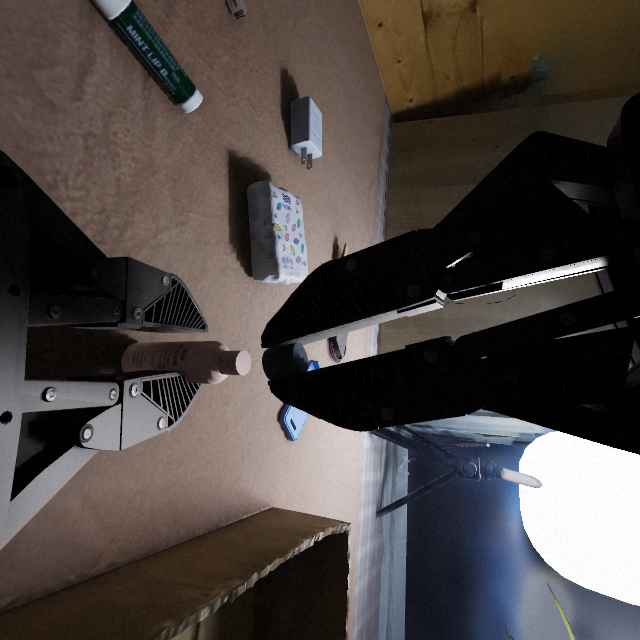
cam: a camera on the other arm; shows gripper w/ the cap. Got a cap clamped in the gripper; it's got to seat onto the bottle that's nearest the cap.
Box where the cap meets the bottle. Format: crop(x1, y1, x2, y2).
crop(220, 310, 320, 410)
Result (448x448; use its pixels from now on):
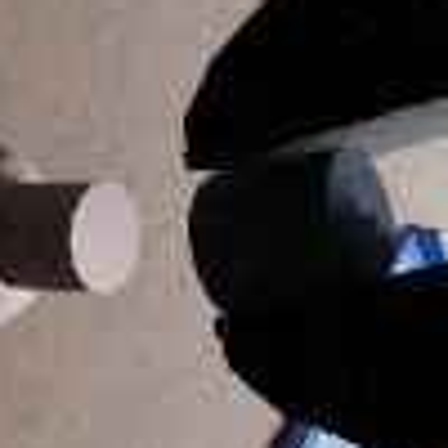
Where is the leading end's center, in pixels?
(228, 248)
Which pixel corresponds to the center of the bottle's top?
(106, 236)
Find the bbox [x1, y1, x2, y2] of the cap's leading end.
[183, 173, 270, 325]
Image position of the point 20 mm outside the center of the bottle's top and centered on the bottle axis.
(271, 239)
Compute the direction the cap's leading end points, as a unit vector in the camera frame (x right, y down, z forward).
[-0.89, 0.26, 0.37]
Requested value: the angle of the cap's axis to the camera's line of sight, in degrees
59 degrees
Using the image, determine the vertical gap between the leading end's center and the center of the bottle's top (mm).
16 mm
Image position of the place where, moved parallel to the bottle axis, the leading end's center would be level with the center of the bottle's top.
(95, 246)
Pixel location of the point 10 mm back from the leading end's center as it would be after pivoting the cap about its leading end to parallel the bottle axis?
(317, 250)
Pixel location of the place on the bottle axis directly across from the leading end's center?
(238, 238)
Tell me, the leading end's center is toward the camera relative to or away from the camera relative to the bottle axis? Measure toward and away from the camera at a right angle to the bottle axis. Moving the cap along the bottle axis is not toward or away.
Toward
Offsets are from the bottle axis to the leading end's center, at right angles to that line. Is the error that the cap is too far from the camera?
No
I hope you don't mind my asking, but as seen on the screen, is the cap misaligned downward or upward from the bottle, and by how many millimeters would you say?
Downward, 1 mm
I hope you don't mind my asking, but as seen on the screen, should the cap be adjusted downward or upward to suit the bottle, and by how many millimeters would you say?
Upward, 1 mm
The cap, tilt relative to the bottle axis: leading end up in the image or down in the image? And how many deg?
Down, 13 degrees
